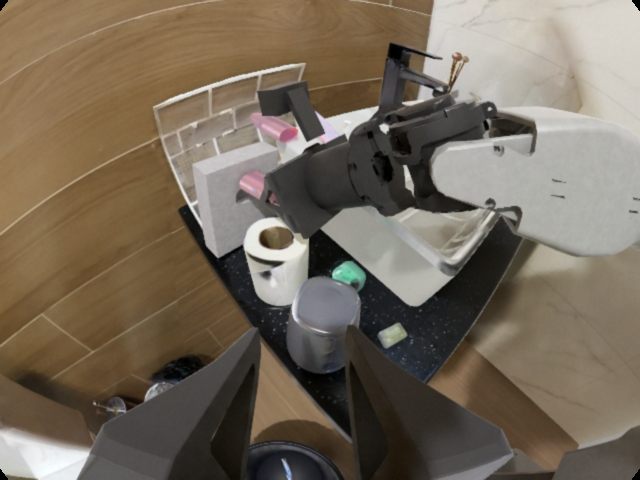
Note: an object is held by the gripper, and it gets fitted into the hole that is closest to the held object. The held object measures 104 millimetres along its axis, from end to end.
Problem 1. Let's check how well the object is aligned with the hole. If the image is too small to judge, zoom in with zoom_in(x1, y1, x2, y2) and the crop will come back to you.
zoom_in(190, 120, 290, 220)
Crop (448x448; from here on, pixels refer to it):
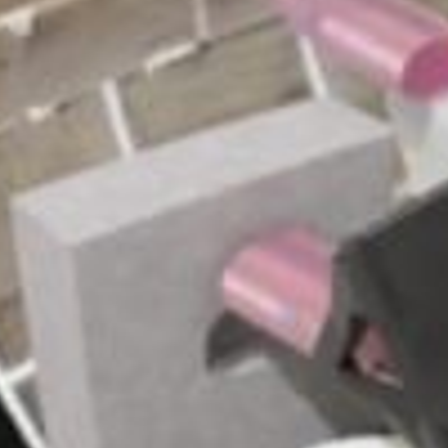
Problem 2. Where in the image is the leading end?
(266, 270)
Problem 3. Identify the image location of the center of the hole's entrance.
(257, 331)
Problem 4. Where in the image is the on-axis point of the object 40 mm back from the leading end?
(361, 324)
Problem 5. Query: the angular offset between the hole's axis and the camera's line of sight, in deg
46.6°
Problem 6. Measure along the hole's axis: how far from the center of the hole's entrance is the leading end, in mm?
3.6 mm
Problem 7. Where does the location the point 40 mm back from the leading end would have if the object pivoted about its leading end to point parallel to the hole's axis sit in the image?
(351, 327)
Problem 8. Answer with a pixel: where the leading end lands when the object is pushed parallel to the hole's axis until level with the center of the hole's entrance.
(259, 265)
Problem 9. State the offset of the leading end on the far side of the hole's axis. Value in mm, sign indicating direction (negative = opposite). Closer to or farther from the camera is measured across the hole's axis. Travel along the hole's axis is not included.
-16.2
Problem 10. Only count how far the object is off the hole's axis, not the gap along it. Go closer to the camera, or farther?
Farther.
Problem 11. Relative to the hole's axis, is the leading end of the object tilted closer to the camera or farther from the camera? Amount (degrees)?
Closer, 4.4°
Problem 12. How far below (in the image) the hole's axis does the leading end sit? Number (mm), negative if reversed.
-16.5
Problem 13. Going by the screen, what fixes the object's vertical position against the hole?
Bring it lower
